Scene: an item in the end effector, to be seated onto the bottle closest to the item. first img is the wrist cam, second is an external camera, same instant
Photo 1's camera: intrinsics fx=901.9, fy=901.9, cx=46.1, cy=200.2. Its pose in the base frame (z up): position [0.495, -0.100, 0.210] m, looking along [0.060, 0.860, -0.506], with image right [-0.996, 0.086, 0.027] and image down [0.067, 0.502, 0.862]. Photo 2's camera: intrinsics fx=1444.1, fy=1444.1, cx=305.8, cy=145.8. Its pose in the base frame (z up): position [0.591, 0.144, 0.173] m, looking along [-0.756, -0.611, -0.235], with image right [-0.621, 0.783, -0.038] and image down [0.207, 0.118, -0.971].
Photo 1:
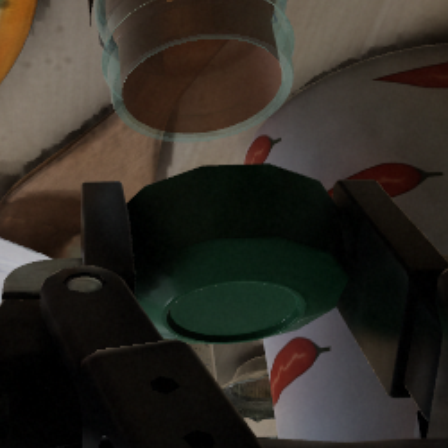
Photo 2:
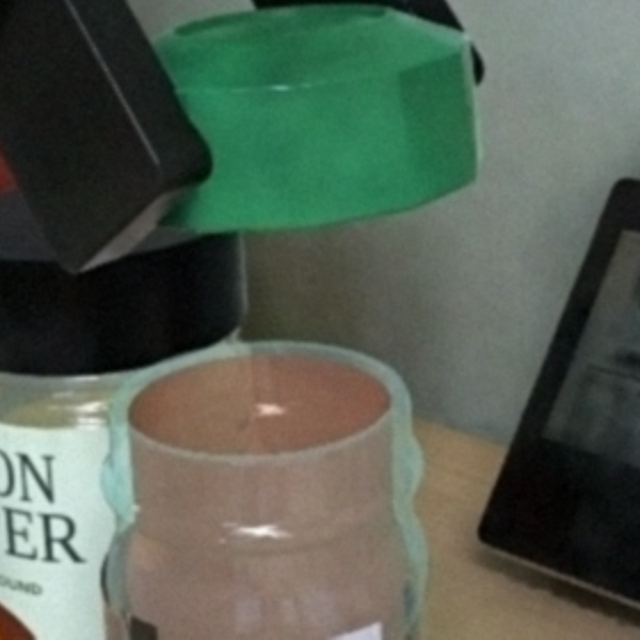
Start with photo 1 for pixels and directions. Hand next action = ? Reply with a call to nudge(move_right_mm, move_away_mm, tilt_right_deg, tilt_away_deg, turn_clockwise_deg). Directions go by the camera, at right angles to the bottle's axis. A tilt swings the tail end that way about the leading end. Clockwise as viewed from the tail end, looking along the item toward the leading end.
nudge(-0.1, -6.0, 1, 3, 0)
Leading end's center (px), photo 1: [221, 227]
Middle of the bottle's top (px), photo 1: [202, 92]
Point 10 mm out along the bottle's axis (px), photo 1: [208, 135]
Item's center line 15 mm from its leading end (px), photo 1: [231, 301]
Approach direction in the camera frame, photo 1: [-0.03, -0.86, 0.51]
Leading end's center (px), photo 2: [295, 179]
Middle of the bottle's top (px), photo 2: [259, 395]
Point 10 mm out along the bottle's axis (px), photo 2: [255, 313]
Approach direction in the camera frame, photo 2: [0.04, 0.97, 0.24]
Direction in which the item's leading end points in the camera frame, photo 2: [0.09, 0.97, 0.21]
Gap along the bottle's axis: 26 mm
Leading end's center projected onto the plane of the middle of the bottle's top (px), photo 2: [304, 404]
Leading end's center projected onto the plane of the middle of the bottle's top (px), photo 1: [204, 110]
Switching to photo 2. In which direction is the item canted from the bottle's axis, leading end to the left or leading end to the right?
Right
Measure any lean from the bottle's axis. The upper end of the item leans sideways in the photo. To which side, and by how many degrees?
Left, 3°
